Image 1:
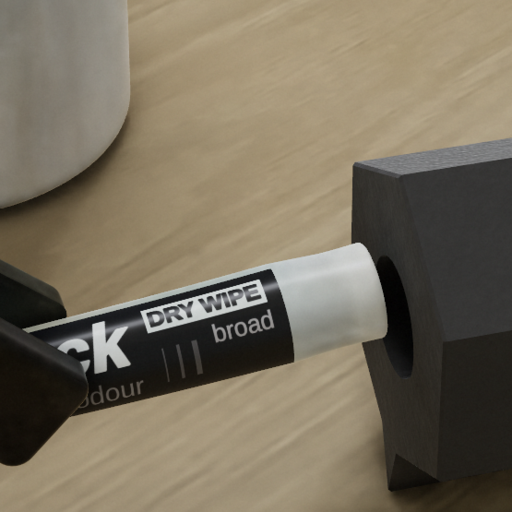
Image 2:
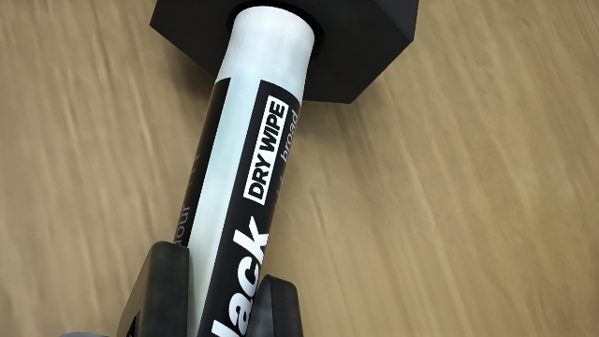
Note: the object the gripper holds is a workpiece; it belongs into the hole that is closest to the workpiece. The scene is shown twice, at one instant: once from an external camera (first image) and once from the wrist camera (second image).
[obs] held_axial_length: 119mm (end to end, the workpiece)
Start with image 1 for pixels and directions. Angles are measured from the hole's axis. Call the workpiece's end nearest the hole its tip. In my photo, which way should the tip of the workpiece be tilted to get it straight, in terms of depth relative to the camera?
Away from the camera
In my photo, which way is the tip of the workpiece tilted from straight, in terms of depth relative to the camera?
Toward the camera
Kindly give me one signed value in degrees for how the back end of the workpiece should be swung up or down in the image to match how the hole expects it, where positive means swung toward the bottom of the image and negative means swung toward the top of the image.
-4°
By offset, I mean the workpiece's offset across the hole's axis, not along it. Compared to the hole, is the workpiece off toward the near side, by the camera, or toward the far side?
Toward the near side, 2.7 mm.
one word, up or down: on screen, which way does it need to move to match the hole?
down
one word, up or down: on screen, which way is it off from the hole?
up
